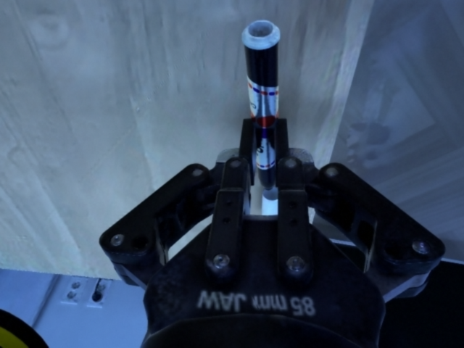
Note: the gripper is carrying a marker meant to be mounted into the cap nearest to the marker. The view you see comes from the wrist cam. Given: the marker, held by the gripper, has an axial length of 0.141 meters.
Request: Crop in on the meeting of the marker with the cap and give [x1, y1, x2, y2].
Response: [230, 120, 330, 220]
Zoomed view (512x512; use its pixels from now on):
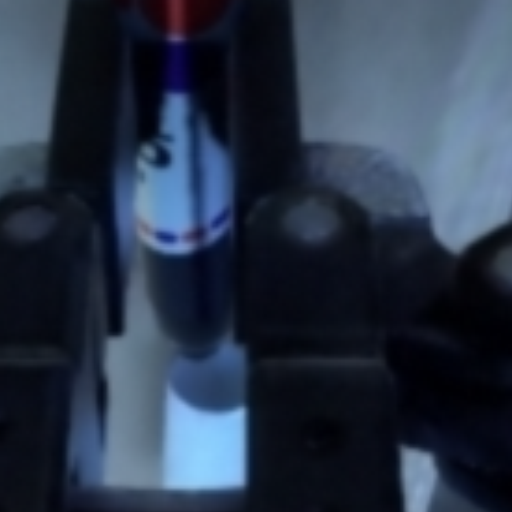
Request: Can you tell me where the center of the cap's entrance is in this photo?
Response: (214, 377)
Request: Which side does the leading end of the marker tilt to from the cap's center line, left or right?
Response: right
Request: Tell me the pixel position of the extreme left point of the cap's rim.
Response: (168, 373)
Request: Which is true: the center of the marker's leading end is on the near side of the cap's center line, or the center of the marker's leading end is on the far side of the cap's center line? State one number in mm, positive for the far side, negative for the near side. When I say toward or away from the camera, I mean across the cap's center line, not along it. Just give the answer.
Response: 2
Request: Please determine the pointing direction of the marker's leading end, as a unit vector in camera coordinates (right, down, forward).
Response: [0.12, 0.52, 0.85]
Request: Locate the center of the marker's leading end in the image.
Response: (197, 356)
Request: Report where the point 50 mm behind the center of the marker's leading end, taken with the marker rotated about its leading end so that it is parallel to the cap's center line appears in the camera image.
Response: (215, 99)
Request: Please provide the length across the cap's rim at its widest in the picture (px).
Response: 93 px
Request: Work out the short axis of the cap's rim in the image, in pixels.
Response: 69 px
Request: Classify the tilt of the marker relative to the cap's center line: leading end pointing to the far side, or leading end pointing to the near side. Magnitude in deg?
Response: far side, 14°
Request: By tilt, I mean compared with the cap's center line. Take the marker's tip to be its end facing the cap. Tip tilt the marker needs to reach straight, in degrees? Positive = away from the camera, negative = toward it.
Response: -14°
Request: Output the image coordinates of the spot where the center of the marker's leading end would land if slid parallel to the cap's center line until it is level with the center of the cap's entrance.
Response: (197, 364)
